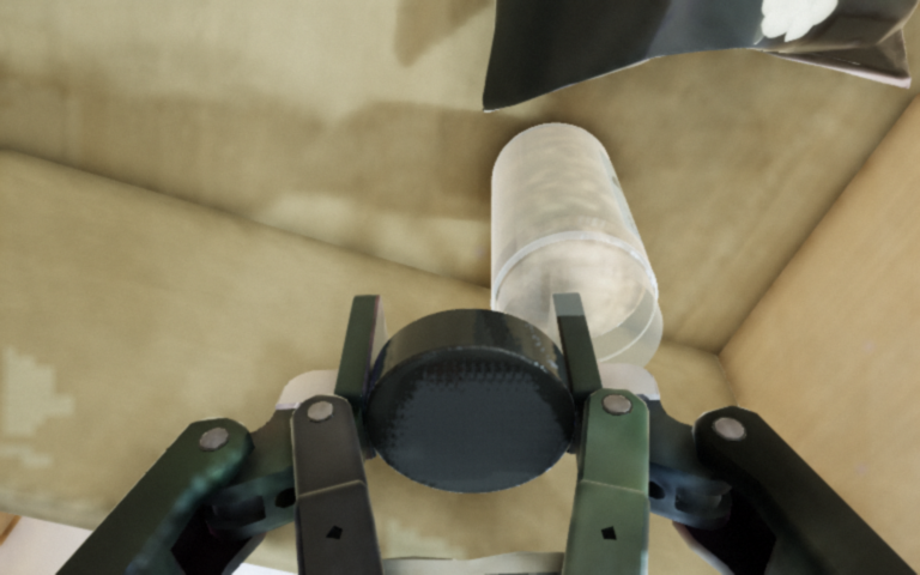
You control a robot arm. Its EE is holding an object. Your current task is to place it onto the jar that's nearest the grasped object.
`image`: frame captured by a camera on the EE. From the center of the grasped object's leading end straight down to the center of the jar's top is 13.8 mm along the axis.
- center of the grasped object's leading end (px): [470, 386]
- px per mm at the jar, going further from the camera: 3.2
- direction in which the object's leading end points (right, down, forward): [0.02, -0.57, 0.82]
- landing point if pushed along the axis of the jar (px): [471, 346]
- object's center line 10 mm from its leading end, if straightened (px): [469, 419]

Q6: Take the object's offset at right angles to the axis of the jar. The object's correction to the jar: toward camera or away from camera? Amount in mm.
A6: Toward camera, 0.8 mm.

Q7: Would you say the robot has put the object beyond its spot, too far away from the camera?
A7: Yes

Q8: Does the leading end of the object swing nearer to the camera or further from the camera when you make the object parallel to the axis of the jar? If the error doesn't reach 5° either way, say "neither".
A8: neither

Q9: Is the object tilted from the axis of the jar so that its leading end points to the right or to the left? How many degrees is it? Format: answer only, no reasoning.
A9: left, 1°
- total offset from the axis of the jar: 26.0 mm
